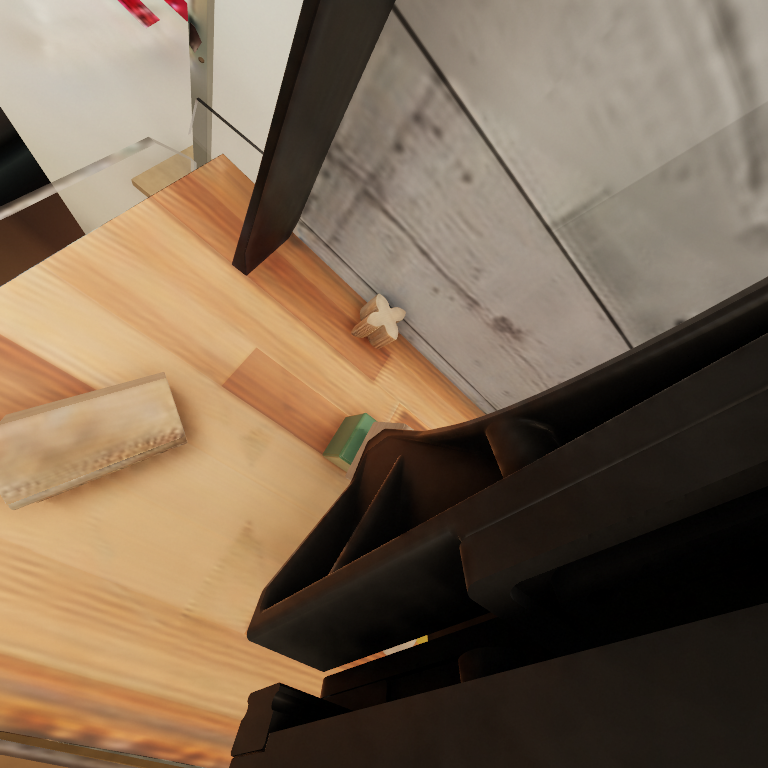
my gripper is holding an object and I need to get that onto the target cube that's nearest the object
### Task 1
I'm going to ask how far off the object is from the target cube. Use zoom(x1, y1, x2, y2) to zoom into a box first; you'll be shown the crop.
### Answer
zoom(250, 390, 420, 560)
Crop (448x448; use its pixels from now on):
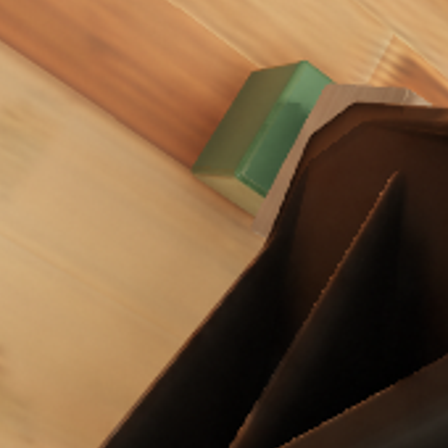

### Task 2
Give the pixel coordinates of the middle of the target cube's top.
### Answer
(321, 150)

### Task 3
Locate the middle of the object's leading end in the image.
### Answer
(350, 190)

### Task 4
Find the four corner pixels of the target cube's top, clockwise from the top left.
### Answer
(305, 55), (397, 127), (337, 247), (233, 176)

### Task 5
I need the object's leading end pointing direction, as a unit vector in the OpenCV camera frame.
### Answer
[-0.47, 0.08, 0.88]

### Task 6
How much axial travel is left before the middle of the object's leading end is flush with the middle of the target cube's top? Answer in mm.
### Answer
21 mm

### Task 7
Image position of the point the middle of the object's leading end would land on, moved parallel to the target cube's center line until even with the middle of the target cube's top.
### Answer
(299, 184)

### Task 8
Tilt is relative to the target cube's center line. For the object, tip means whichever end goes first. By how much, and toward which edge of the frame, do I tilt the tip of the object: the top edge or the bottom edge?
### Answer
6° toward the bottom edge

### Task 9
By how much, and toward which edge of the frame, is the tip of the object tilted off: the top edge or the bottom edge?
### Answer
6° toward the top edge

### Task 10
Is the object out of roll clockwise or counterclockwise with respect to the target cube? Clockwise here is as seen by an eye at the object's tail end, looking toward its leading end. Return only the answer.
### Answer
counterclockwise

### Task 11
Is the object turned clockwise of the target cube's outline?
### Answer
No.

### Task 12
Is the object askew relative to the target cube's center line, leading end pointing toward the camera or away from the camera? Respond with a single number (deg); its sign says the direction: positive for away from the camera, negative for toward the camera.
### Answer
3

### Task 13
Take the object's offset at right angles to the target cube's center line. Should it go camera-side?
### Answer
No.

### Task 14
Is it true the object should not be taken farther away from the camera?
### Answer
No

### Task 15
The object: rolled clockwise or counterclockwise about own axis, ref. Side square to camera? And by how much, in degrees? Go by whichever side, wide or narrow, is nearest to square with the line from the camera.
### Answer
10° clockwise

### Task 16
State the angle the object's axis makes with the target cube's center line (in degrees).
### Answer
6
